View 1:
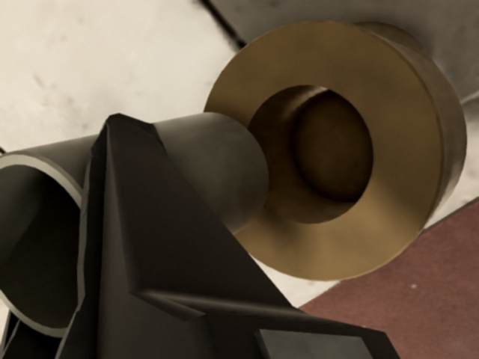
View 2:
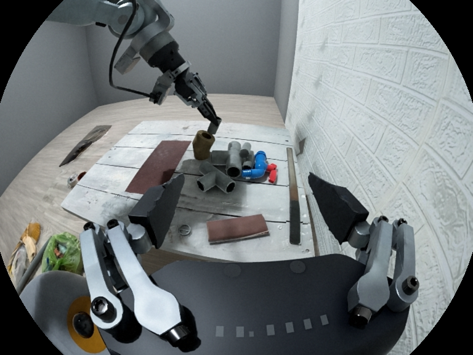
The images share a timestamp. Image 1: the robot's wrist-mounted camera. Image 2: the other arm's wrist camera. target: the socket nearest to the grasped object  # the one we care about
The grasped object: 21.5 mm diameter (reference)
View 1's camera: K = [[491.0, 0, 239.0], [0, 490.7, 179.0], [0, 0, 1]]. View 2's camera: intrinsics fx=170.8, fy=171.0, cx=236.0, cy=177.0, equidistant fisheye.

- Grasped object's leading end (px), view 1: (213, 173)
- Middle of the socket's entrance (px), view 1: (303, 155)
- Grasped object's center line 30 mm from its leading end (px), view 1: (88, 226)
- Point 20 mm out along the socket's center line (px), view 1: (246, 169)
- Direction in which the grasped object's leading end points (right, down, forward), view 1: [0.47, -0.22, 0.85]
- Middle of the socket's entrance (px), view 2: (206, 135)
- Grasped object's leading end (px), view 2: (211, 132)
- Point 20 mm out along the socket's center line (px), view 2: (210, 128)
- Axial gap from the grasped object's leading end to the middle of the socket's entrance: 7.6 mm
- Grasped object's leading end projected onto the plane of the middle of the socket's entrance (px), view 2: (209, 134)
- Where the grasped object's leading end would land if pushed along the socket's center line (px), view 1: (236, 168)
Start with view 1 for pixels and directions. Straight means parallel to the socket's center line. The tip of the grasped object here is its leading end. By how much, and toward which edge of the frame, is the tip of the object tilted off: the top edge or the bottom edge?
5° toward the top edge
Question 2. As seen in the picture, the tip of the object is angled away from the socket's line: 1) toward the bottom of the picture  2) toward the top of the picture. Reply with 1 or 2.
2
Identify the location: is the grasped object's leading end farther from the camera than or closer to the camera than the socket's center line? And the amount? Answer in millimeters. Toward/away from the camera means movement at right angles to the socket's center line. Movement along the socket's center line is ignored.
Farther, 14.1 mm
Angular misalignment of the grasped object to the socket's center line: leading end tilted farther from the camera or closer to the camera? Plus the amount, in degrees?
Farther, 1 deg
